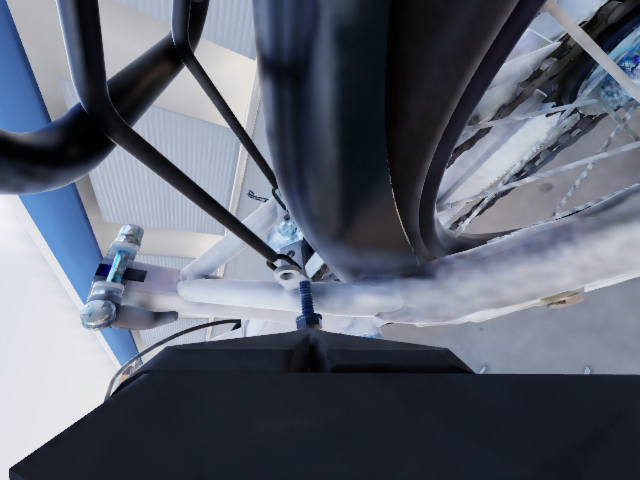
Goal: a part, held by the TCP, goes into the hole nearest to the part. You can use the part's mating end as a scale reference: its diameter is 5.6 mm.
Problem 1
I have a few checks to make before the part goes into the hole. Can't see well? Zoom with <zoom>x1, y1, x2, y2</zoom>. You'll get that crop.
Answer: <zoom>240, 260, 340, 360</zoom>
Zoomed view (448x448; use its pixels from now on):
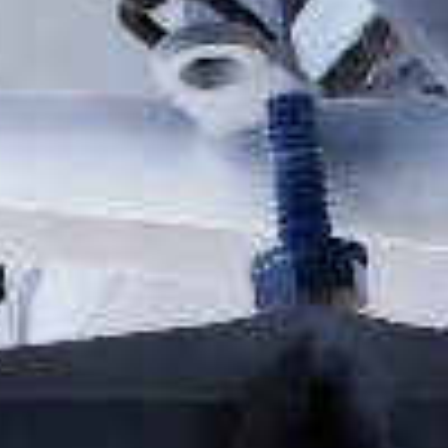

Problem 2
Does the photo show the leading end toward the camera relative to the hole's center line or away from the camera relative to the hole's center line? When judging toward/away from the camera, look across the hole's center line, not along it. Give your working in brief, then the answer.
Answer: Leading end at (290, 104), hole at (213, 72)
Gap along the axis ≈ 2.3 mm
Pushed straight in, it lands at (288, 85)
Its miss has a component of 20.0 px away from the camera
Scale that way ≈ 4.44 px/mm
Offset = 20.0 / 4.44 = 4.5 mm
=> away

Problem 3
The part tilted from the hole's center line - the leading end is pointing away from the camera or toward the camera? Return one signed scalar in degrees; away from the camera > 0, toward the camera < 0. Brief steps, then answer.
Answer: If it were straight, the part would be seen about 63° from end-on
It's seen about 63° from end-on
Its tail end leans 63 - 63 = 0°
=> 0

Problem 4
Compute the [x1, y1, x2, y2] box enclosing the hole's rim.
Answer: [179, 55, 247, 89]

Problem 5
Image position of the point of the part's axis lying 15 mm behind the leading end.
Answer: (305, 239)

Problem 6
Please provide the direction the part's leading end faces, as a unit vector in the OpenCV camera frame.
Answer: [-0.14, -0.79, 0.60]

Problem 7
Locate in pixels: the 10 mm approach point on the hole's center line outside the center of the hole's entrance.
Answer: (219, 161)
